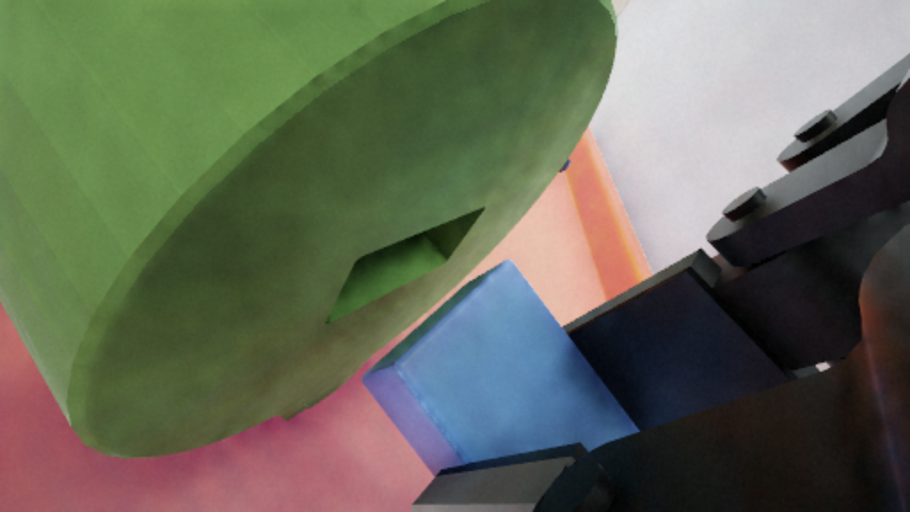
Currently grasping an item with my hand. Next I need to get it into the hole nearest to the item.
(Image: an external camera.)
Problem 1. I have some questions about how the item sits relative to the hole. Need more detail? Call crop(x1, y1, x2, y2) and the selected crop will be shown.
crop(110, 22, 600, 512)
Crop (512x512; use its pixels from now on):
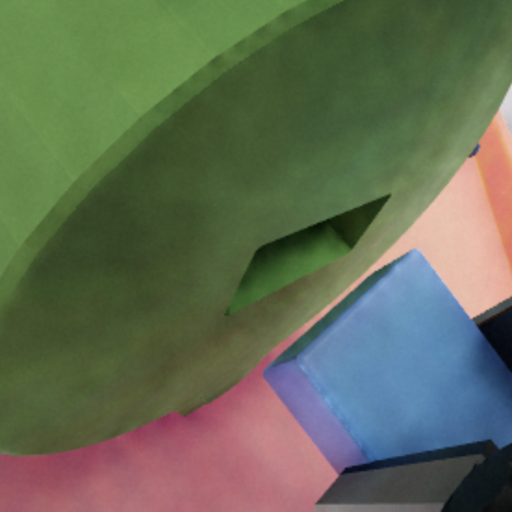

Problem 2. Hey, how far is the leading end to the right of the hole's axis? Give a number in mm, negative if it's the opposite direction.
-2.6

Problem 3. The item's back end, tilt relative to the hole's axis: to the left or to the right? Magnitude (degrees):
Left, 4°

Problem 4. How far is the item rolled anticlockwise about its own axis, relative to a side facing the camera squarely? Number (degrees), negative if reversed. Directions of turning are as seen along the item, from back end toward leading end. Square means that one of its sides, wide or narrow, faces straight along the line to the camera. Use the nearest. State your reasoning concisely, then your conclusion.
Across its leading end, its midline runs from (272, 365) to (393, 259)
Square to the camera, that would run from (265, 364) to (413, 249)
So it's rolled about 32° clockwise
Answer: -32

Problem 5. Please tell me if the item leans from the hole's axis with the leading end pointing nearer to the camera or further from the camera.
Nearer

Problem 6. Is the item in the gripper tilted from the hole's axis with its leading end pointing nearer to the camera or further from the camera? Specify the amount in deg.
Nearer, 15°

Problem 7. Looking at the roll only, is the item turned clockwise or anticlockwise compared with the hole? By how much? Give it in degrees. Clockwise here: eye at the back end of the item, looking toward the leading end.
Anticlockwise, 11°

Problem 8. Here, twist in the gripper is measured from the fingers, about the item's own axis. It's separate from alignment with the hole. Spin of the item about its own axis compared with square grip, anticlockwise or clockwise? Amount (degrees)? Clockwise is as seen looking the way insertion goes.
Clockwise, 2°
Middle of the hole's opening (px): (314, 250)
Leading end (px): (340, 305)
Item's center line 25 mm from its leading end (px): (435, 430)
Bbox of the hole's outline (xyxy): [220, 192, 394, 319]
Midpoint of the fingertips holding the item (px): (461, 447)
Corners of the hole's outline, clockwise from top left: (258, 247), (394, 192), (349, 252), (220, 319)
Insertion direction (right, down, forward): [-0.66, -0.72, 0.23]
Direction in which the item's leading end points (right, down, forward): [-0.60, -0.80, -0.02]
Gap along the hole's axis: 9.5 mm
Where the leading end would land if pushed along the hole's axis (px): (302, 261)
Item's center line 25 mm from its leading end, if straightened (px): (452, 433)
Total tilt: 15°
